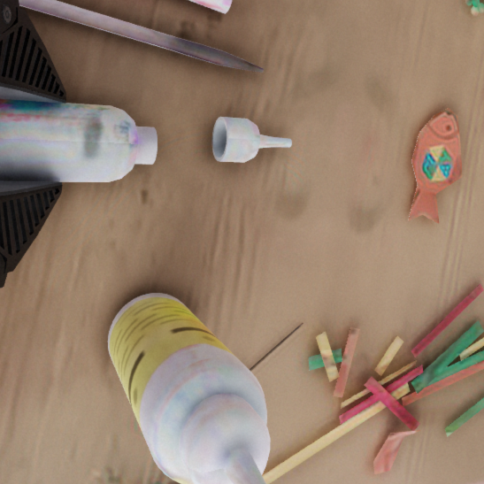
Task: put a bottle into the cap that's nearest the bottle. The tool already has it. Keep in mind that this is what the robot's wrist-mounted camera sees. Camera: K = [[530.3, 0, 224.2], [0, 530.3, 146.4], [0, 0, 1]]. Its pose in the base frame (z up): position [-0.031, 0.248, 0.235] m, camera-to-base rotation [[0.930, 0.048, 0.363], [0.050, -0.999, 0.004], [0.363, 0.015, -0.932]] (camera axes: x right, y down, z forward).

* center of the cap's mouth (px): (219, 138)
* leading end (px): (152, 145)
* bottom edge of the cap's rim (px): (218, 158)
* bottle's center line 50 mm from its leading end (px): (24, 140)
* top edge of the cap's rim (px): (220, 119)
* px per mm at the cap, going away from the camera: 0.8
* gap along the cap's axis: 30.5 mm
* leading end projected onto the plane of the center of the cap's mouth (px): (220, 149)
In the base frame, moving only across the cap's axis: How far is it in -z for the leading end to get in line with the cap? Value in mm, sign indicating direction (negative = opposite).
2.0
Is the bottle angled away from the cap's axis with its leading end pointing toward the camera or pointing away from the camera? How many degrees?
away, 1 degree
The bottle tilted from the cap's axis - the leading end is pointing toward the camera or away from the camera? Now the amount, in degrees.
away, 1 degree
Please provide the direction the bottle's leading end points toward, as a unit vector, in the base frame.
[1.00, 0.01, -0.02]
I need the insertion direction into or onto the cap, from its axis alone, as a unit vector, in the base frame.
[1.00, 0.00, 0.00]
